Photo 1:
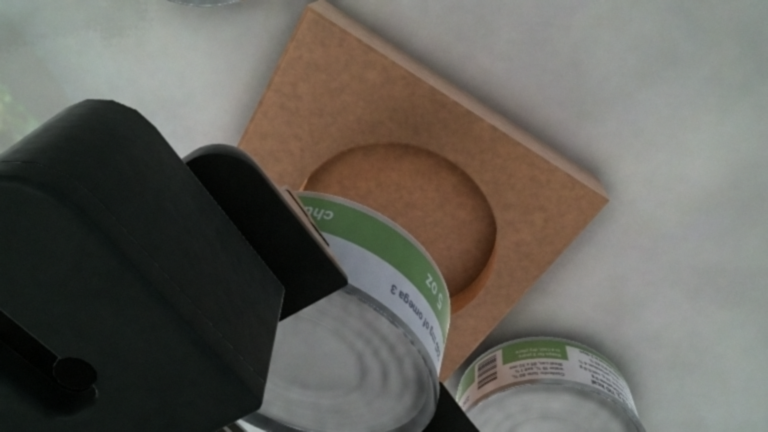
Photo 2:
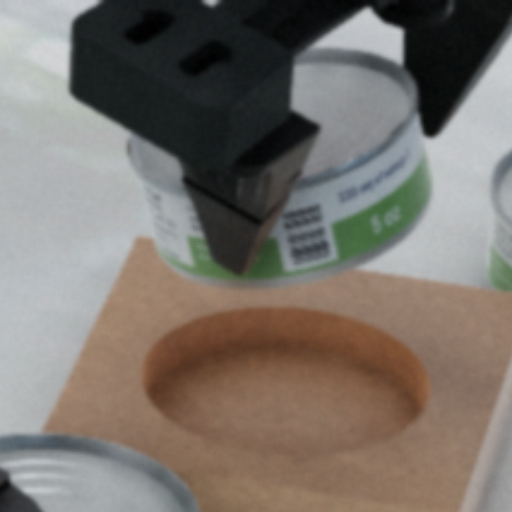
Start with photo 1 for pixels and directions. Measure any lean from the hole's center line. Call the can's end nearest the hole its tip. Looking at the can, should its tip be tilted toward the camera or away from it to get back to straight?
away

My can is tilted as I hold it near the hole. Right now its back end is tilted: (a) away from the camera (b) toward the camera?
a

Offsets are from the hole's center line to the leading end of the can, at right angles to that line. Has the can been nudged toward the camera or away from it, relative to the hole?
Toward it

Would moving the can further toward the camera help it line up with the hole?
No

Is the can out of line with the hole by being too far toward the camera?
Yes

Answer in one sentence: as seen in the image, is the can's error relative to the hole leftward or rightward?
Its error is leftward.

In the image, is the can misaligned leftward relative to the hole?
Yes

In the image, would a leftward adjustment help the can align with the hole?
No
